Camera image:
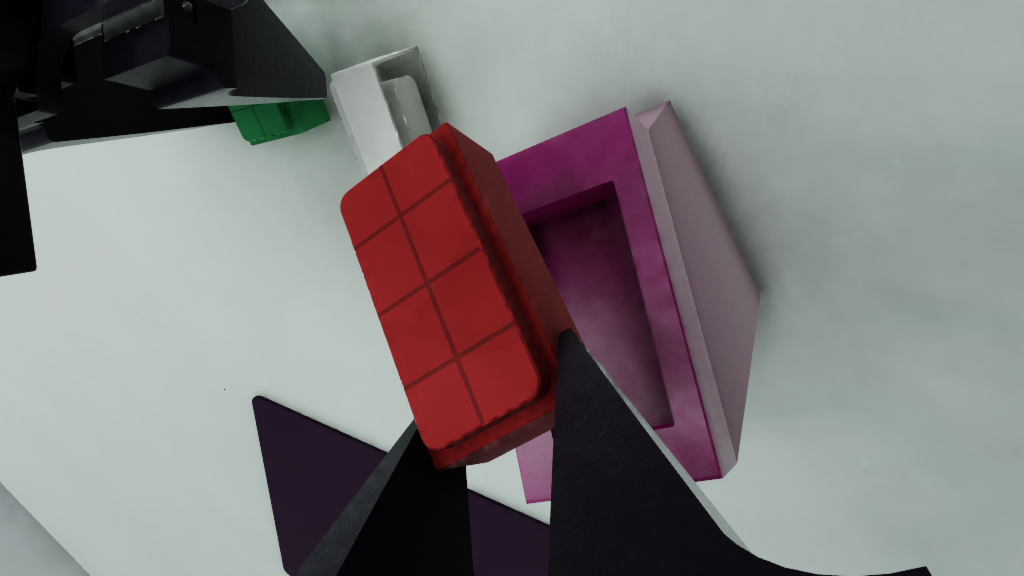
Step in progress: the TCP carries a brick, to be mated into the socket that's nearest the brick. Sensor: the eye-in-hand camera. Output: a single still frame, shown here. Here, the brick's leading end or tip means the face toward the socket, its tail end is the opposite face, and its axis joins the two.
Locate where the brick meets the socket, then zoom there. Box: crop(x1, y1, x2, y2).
crop(280, 46, 810, 576)
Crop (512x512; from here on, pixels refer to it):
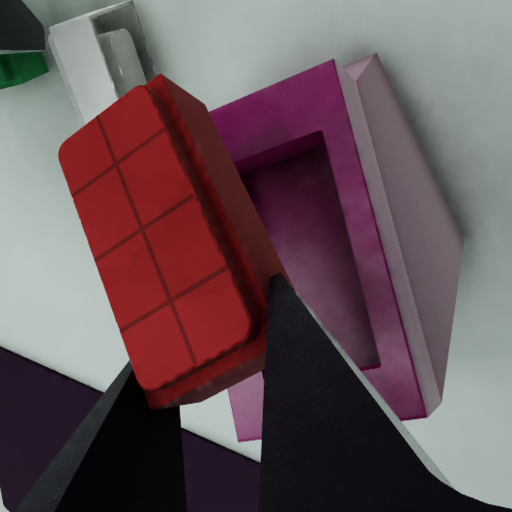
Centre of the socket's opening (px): (293, 259)
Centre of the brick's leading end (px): (201, 246)
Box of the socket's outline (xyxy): [218, 129, 381, 387]
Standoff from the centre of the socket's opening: 35.4 mm
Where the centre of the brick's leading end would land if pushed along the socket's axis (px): (265, 253)

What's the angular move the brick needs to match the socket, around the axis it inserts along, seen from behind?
15 degrees clockwise

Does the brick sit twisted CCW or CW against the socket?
It sits twisted 15° CCW.

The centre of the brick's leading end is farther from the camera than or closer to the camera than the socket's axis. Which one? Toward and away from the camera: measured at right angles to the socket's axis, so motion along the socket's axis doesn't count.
Farther

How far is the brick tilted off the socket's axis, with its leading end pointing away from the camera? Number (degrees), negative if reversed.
1

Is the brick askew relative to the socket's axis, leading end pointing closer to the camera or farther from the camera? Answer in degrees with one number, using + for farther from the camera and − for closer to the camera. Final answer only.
1

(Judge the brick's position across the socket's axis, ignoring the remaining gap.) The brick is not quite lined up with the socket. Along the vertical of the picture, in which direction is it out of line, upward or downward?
Upward

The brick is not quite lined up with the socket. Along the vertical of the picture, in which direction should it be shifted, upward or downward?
Downward

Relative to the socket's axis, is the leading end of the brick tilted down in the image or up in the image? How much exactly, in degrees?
Down, 5°

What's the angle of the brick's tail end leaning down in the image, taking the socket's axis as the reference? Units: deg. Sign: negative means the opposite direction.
-5
